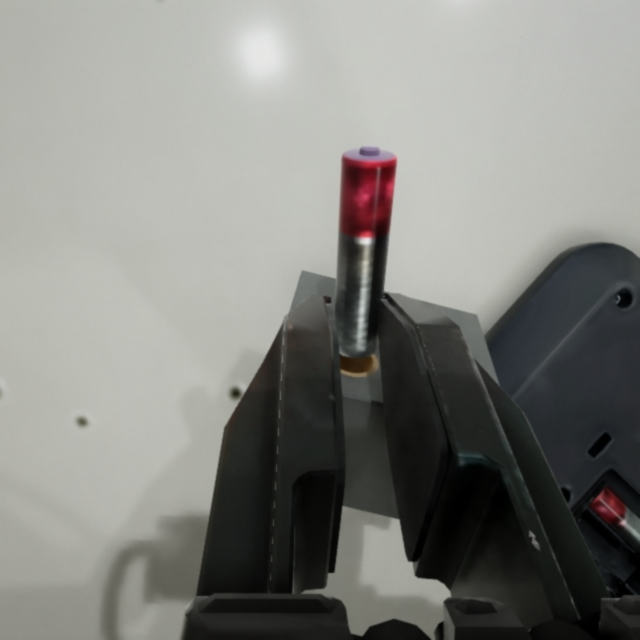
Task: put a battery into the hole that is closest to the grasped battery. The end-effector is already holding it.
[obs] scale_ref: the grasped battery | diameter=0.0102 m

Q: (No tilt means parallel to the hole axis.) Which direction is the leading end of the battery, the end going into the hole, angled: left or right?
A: right
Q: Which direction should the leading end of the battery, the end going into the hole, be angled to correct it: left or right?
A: left
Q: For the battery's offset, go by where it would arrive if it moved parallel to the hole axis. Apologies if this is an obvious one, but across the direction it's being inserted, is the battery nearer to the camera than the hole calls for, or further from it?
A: nearer
